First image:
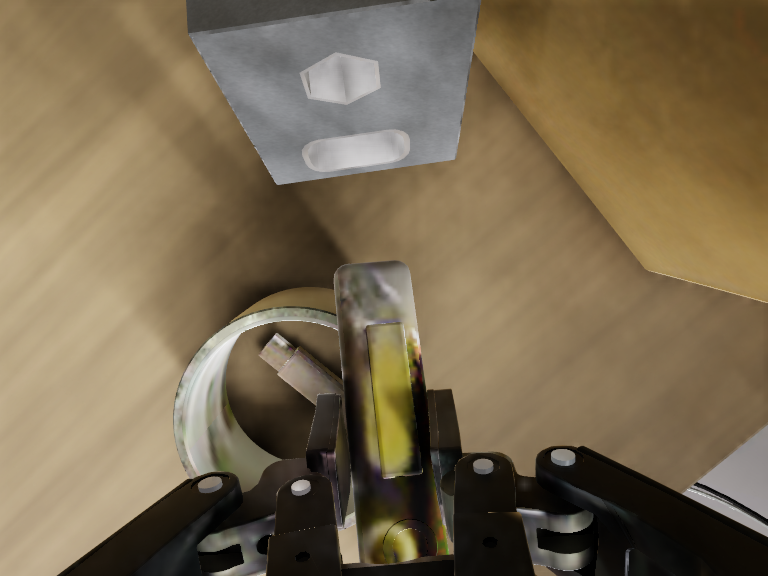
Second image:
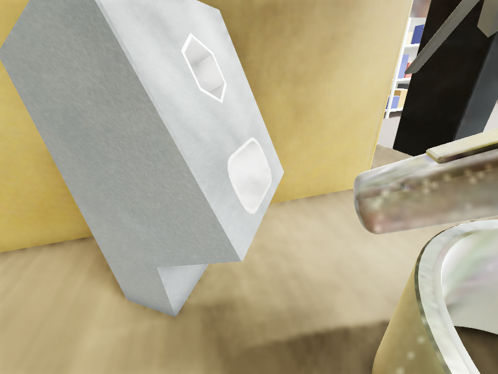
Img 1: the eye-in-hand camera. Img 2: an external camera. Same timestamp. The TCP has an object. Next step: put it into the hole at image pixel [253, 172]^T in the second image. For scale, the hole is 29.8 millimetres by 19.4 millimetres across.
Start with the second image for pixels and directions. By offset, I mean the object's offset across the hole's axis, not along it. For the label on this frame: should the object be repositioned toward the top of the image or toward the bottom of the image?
Top
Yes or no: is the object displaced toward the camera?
No
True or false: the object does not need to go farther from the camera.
True
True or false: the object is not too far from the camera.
False
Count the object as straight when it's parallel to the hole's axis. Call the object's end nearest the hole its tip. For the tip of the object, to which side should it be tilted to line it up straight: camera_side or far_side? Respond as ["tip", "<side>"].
["tip", "camera_side"]
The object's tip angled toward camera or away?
away
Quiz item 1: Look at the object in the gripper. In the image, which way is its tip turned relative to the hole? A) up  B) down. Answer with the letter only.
B
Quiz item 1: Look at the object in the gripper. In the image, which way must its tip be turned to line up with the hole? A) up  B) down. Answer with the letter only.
A
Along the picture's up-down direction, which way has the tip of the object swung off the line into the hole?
Downward
